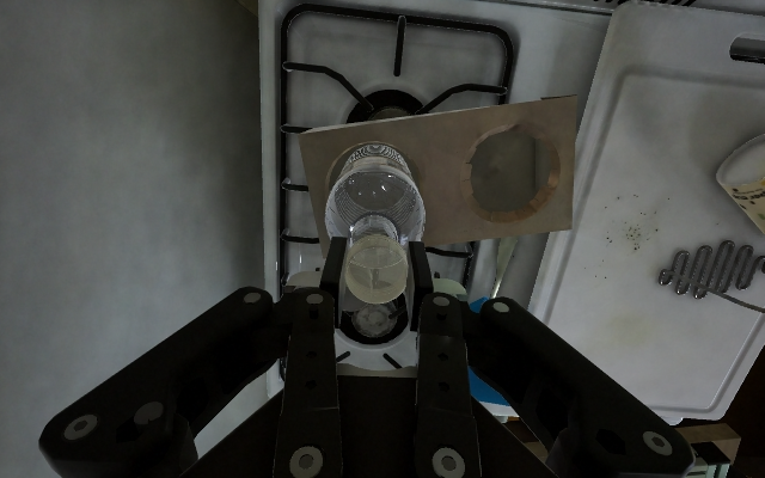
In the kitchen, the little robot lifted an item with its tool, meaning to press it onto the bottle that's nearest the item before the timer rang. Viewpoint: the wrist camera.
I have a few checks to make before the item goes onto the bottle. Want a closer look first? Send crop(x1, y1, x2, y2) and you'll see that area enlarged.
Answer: crop(300, 190, 430, 320)
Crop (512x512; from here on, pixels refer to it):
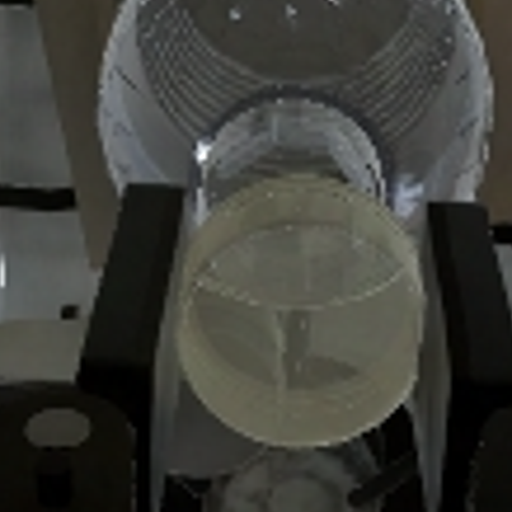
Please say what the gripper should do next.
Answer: It's lined up and straight, so slide it straight on.
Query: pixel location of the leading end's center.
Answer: (301, 290)
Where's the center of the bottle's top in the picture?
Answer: (291, 216)
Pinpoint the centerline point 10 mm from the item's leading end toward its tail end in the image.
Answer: (302, 327)
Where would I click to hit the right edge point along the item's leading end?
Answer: (423, 292)
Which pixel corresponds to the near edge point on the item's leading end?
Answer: (304, 174)
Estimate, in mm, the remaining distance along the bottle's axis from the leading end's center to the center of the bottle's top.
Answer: 22.7 mm
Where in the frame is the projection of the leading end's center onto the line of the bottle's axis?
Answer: (289, 289)
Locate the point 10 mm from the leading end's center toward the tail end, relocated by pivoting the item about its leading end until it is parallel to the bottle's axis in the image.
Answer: (301, 329)
